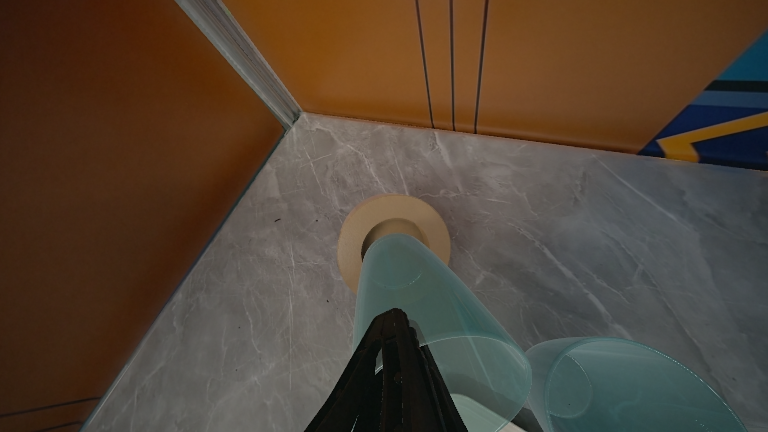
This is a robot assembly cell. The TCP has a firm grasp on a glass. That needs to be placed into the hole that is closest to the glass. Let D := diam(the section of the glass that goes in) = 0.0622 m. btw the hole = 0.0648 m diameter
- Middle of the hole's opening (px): [396, 252]
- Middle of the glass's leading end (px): [395, 261]
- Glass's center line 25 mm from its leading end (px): [400, 278]
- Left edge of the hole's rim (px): [361, 254]
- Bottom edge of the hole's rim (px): [396, 285]
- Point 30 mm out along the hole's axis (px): [404, 263]
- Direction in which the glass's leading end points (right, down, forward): [-0.14, -0.35, 0.93]
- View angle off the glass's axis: 33°
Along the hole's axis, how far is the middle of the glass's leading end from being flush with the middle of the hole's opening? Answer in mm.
Unclear from this far: about 0 to 11 mm. A closer look would help.
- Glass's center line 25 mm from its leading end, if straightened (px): [401, 271]
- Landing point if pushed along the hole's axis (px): [393, 258]
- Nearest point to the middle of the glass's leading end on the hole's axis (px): [398, 255]
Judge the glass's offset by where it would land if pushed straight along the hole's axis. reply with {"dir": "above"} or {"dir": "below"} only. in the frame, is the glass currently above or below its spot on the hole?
{"dir": "below"}
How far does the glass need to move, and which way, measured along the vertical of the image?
5 mm toward the top
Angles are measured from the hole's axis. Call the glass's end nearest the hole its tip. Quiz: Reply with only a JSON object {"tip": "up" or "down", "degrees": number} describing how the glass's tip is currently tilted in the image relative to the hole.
{"tip": "up", "degrees": 12}
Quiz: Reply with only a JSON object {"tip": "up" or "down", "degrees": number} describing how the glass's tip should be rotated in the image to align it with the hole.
{"tip": "down", "degrees": 12}
